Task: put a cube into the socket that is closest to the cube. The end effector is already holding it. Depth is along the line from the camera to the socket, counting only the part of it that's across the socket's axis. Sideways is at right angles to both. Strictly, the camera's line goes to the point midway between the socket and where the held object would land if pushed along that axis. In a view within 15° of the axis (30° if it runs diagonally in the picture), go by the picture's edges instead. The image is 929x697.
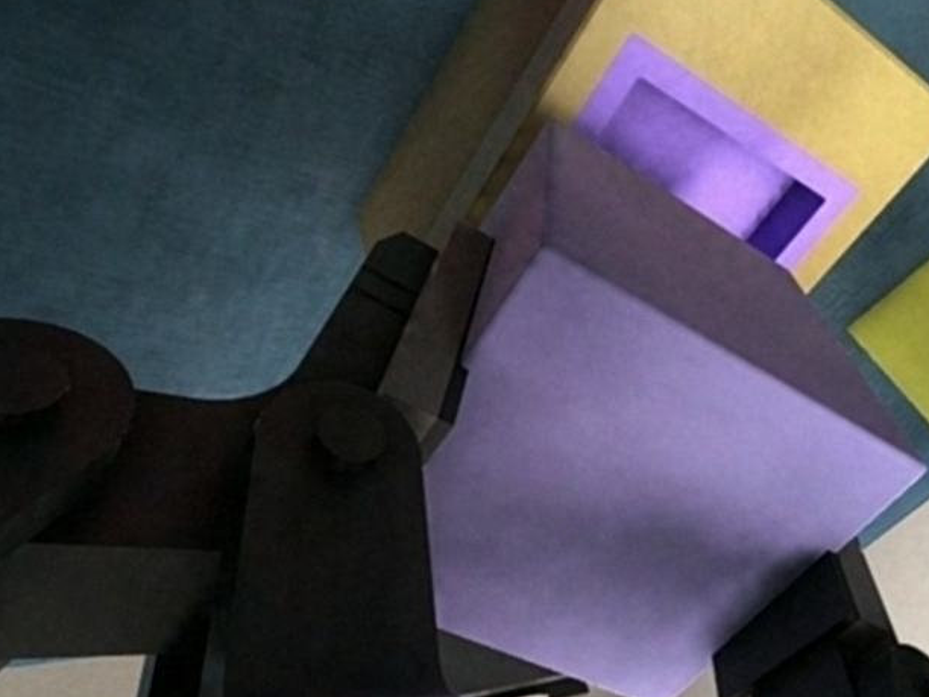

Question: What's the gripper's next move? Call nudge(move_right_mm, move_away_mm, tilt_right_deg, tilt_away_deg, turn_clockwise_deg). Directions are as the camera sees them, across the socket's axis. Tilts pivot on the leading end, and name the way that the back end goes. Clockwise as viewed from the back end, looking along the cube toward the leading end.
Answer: nudge(17.3, 6.7, 5, 9, -1)
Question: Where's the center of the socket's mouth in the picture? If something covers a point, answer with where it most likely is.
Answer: (664, 243)
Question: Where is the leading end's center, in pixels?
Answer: (595, 308)
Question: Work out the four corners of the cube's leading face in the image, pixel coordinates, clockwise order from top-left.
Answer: (551, 114), (790, 270), (628, 457), (403, 345)
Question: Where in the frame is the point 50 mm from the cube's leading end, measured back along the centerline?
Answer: (615, 527)
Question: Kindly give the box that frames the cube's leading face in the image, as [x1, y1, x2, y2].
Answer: [403, 114, 790, 457]
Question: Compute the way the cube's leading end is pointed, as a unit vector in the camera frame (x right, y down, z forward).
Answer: [-0.06, -0.44, 0.89]
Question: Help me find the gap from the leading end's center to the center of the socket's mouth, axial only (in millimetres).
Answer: 20.1 mm
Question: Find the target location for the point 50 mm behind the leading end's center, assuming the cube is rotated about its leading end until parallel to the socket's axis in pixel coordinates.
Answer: (674, 554)
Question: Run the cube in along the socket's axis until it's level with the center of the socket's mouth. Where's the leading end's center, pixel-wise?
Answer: (576, 251)
